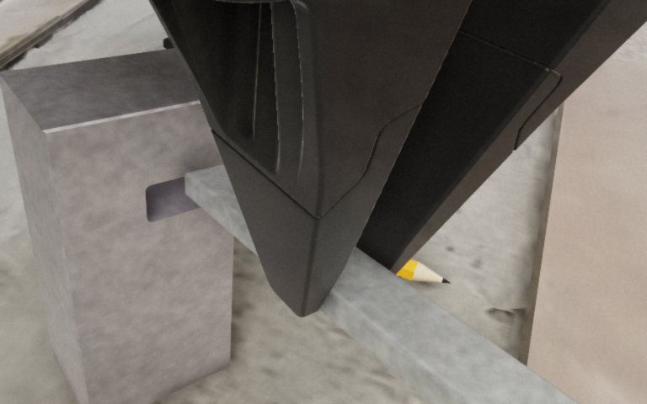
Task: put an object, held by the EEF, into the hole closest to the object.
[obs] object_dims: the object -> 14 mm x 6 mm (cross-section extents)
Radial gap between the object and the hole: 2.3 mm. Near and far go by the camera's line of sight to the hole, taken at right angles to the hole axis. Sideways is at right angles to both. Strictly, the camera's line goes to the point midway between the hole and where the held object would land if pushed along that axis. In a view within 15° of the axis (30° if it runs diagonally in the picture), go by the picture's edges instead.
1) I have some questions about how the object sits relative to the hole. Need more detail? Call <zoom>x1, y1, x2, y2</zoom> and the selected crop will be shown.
<zoom>100, 80, 280, 260</zoom>
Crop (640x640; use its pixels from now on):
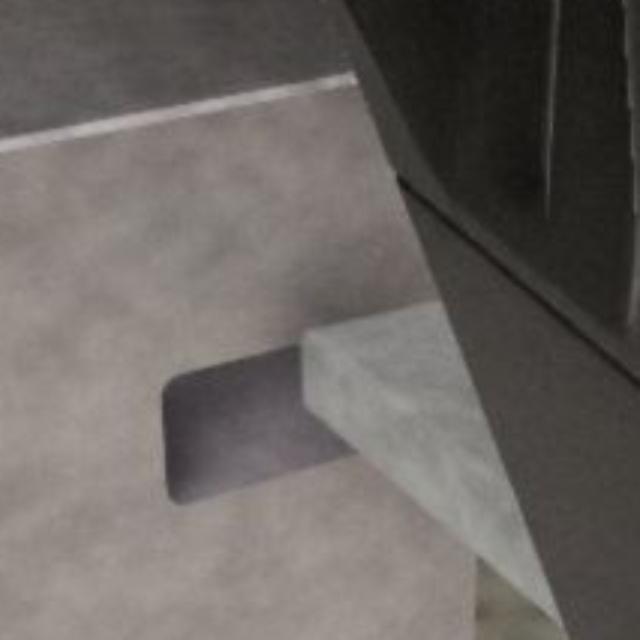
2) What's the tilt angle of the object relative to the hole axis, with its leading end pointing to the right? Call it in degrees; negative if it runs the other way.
-4
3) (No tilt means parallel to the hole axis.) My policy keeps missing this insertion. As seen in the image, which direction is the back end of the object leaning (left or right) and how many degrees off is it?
Right, 4 degrees
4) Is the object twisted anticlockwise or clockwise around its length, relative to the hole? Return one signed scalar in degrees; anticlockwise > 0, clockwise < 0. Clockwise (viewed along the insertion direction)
-2
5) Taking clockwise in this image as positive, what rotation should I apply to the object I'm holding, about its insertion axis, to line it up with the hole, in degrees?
-2°
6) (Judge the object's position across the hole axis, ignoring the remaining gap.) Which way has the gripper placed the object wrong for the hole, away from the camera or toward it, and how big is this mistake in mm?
Toward the camera, 2.1 mm.
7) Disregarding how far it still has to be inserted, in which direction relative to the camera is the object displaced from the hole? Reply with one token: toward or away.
toward
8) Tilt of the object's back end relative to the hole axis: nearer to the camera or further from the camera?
nearer
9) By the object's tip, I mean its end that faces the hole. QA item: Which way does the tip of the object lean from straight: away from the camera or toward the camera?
The tip leans 5° away from the camera.
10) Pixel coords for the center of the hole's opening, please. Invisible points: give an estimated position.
(291, 410)
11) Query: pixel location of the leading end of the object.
(392, 346)
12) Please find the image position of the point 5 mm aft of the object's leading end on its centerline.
(429, 374)
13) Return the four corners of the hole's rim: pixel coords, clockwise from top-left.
(159, 379), (411, 313), (410, 438), (168, 510)
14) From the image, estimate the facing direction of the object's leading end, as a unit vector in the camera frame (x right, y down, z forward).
[-0.61, -0.40, 0.68]
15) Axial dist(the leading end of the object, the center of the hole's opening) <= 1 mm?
no
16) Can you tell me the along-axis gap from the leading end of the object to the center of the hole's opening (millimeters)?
4.6 mm
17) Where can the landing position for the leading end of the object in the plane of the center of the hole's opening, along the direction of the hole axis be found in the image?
(359, 314)
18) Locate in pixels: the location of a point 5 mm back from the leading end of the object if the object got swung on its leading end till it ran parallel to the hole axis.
(428, 381)
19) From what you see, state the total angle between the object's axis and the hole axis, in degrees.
6°
